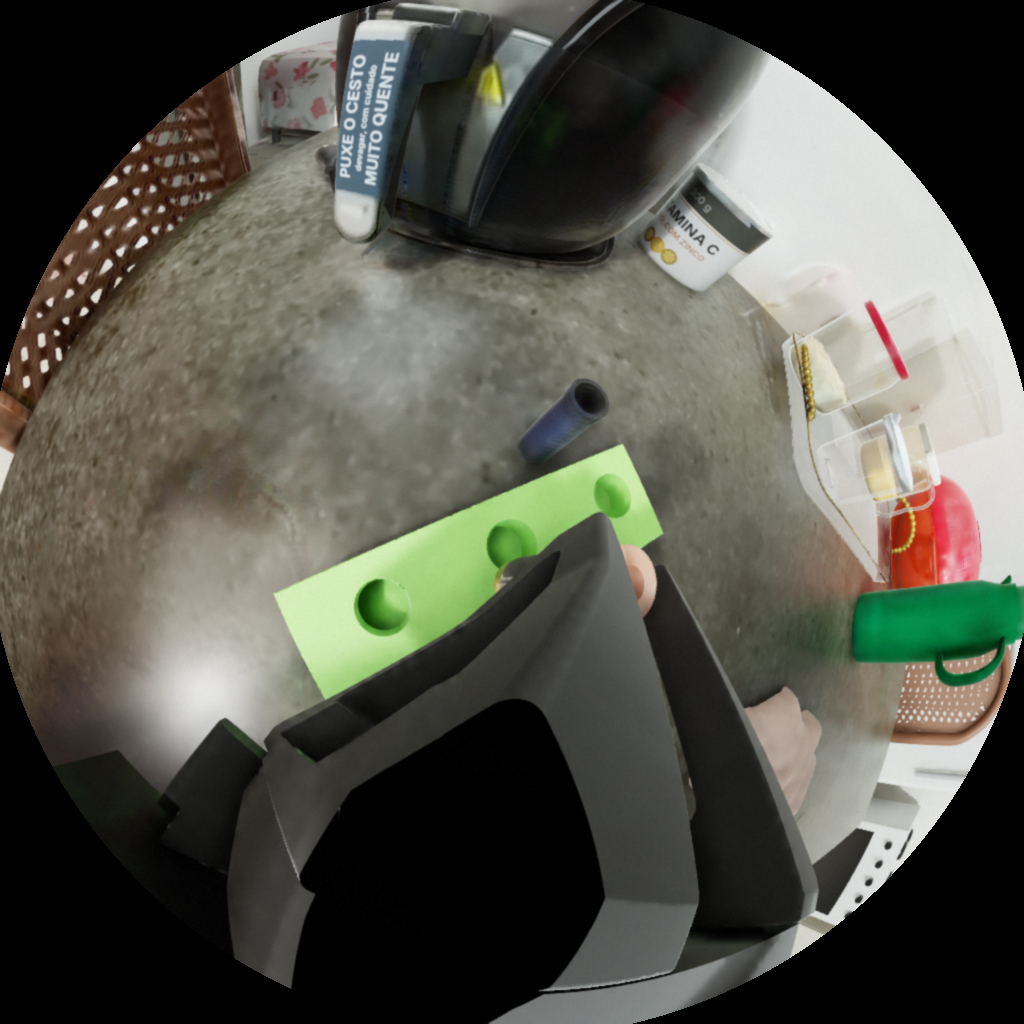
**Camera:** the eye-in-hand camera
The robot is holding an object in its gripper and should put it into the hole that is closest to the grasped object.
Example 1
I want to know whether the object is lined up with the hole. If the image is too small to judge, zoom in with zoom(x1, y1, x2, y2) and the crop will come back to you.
zoom(380, 490, 630, 740)
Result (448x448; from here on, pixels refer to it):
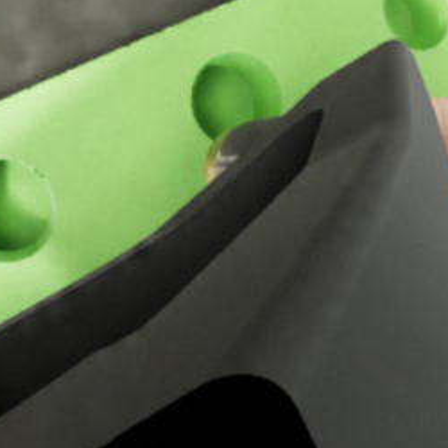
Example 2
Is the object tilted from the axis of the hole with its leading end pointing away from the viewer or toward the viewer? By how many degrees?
Toward, 3°
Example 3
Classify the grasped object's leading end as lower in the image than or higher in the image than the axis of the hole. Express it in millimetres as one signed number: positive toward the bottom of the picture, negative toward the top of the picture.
+14
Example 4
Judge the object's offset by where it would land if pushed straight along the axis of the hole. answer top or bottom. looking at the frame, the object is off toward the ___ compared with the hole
bottom
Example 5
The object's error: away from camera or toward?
Toward the camera.
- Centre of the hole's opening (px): [237, 100]
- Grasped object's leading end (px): [244, 169]
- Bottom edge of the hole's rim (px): [245, 147]
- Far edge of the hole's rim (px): [281, 93]
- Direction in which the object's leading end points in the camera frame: [-0.39, 0.17, 0.90]
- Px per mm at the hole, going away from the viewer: 4.6
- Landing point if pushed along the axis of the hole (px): [230, 169]
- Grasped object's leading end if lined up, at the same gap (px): [251, 95]
